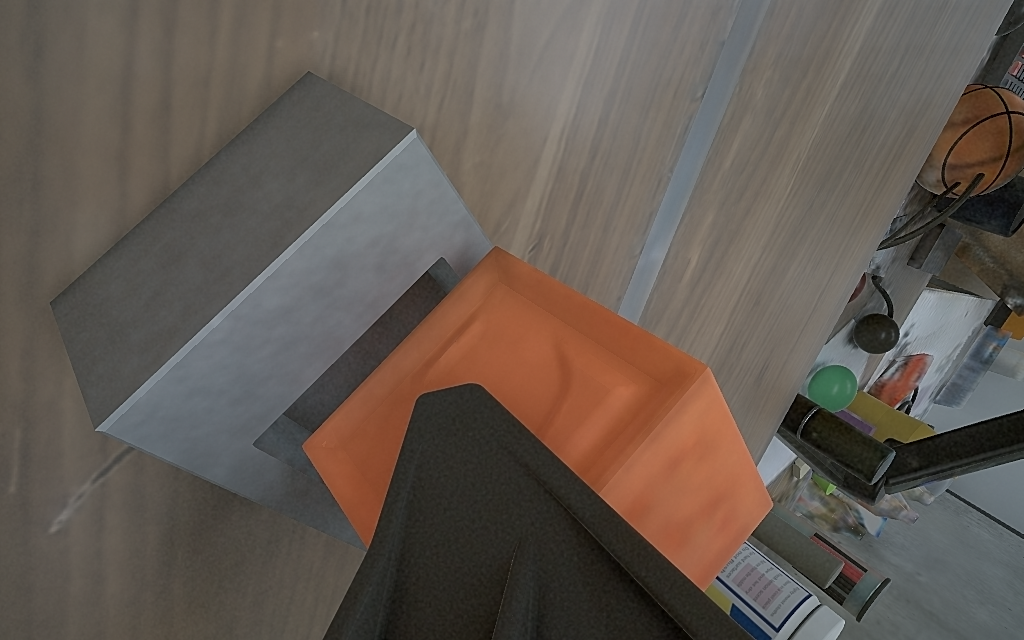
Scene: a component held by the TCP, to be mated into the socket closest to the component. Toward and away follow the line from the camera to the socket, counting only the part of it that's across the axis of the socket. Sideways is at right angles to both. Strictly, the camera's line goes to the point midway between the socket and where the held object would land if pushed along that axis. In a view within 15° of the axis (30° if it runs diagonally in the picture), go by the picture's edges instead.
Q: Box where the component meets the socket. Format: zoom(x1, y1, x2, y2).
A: zoom(110, 0, 730, 620)
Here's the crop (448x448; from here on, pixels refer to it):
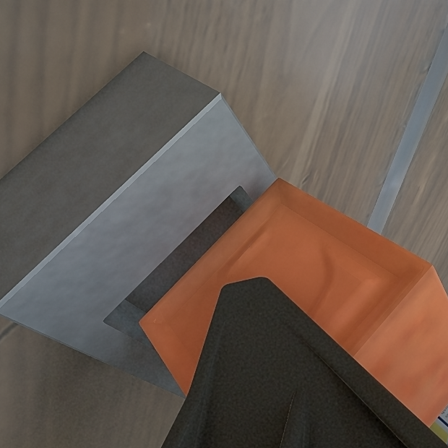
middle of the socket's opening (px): (220, 291)
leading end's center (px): (259, 294)
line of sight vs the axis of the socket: 49 deg
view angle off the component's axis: 47 deg
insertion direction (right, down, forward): [-0.62, -0.47, 0.63]
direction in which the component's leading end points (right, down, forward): [-0.58, -0.40, 0.71]
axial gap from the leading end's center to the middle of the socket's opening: 15.9 mm
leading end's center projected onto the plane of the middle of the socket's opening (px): (232, 267)
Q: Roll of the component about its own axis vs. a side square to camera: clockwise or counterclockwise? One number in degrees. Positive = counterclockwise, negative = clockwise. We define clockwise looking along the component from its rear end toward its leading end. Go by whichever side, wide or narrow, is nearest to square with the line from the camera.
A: 0
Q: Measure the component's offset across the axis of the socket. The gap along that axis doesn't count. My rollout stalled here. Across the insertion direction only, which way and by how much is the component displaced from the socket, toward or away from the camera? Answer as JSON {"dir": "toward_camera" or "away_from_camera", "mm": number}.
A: {"dir": "toward_camera", "mm": 4.6}
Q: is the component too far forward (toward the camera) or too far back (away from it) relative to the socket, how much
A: too far forward, 4.6 mm
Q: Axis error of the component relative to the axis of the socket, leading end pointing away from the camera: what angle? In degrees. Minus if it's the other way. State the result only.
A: 6
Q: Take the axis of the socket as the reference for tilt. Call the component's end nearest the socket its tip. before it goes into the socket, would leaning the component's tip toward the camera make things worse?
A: no
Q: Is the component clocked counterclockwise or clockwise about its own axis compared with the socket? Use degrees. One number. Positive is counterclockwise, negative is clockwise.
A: 0
